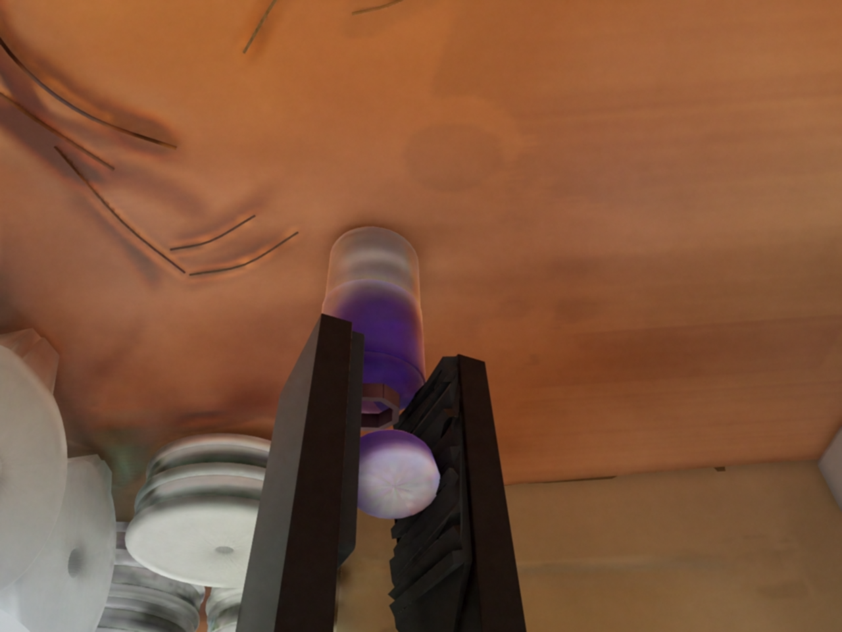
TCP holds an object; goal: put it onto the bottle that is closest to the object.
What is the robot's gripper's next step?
Tilt the object's rear end 8 degrees left and 21 degrees away from the camera, pivoting on its leading end. Shift the object 4 mm left and 10 mm away from the camera. Then push it straight on.
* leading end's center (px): (388,462)
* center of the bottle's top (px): (369,414)
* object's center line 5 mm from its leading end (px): (391,479)
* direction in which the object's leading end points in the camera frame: [-0.18, -0.42, 0.89]
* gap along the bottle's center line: 18 mm
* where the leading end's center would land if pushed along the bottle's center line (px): (388,386)
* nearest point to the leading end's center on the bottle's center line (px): (367,488)
